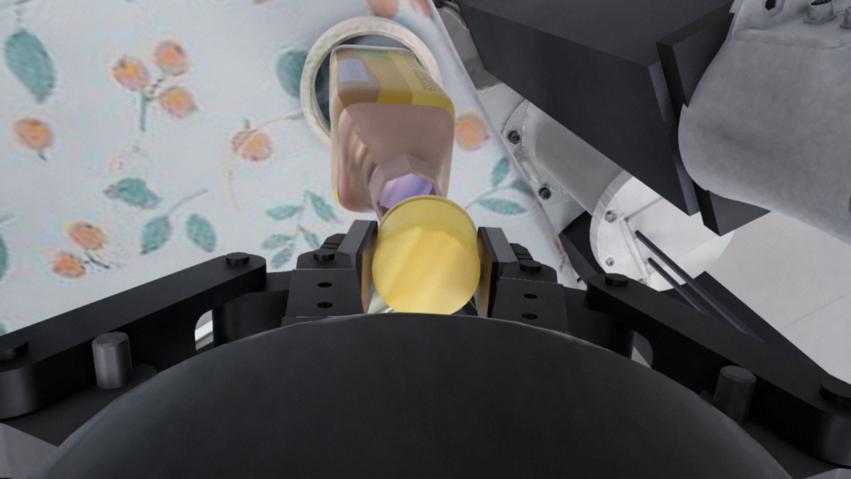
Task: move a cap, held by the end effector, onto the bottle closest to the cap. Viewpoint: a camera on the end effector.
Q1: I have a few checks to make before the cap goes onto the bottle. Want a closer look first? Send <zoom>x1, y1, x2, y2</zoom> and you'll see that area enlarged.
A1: <zoom>310, 130, 520, 340</zoom>
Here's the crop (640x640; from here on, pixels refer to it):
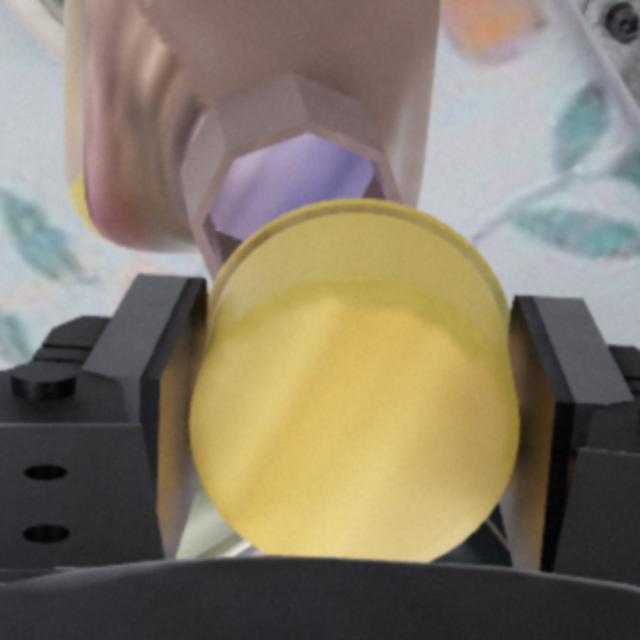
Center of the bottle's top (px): (301, 227)
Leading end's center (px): (356, 347)
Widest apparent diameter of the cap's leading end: 315 px
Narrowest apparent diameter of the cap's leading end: 289 px
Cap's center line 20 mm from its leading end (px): (353, 430)
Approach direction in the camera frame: [-0.15, -0.44, 0.88]
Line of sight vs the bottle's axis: 24 deg
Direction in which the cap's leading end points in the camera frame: [0.02, -0.38, 0.93]
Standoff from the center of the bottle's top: 32 mm
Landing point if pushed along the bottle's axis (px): (316, 226)
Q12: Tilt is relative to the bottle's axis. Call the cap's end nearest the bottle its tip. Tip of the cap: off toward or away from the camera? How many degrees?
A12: Away, 7°
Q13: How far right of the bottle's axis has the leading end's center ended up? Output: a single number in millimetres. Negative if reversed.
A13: 2
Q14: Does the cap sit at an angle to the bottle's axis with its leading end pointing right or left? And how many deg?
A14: Right, 8 deg
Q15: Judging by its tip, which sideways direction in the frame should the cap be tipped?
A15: Left
